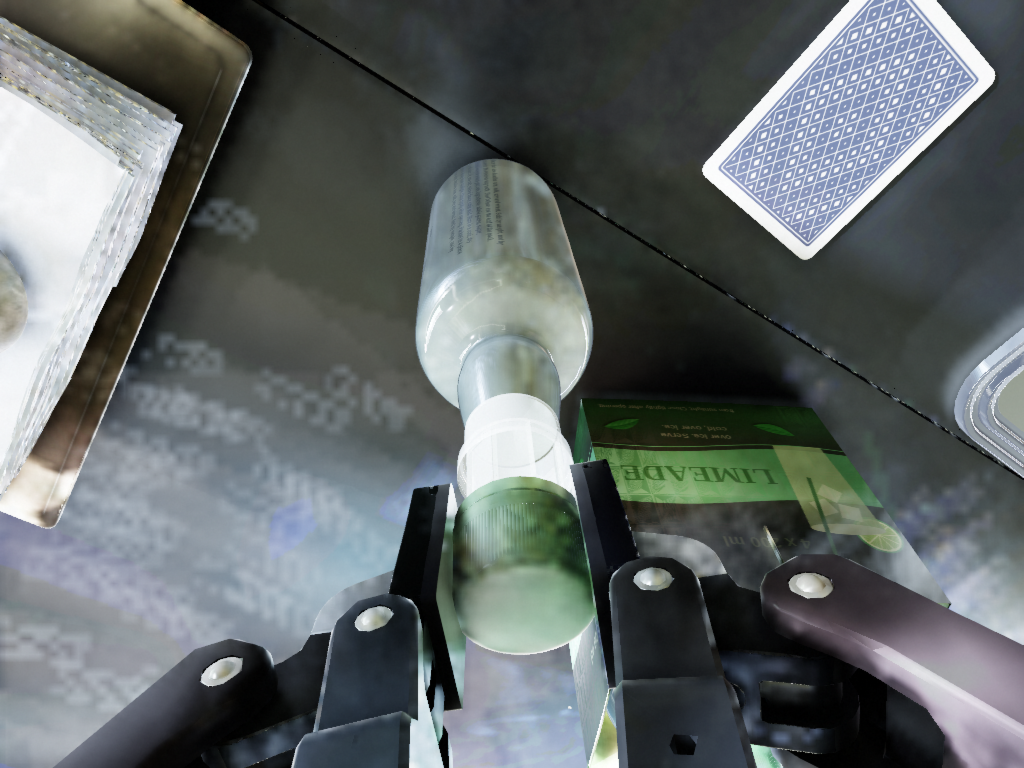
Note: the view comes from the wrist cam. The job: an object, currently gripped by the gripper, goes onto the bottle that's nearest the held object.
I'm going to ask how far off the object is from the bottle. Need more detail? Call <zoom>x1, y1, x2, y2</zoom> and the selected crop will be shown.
<zoom>440, 470, 660, 690</zoom>
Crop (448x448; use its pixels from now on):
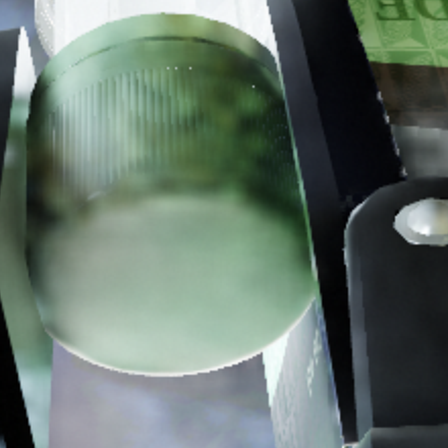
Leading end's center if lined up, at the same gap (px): (162, 98)
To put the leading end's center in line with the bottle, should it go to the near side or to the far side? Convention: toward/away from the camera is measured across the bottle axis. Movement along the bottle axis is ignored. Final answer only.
Near side
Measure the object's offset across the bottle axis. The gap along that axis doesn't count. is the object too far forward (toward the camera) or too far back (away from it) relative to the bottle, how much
too far back, 1.8 mm
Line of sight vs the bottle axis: 45°
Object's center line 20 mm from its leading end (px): (173, 286)
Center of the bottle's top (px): (161, 88)
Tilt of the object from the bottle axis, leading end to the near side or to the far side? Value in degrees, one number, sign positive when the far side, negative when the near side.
1
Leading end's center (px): (161, 112)
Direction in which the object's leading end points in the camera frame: [-0.04, -0.54, 0.84]
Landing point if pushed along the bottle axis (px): (160, 101)
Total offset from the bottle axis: 1.8 mm
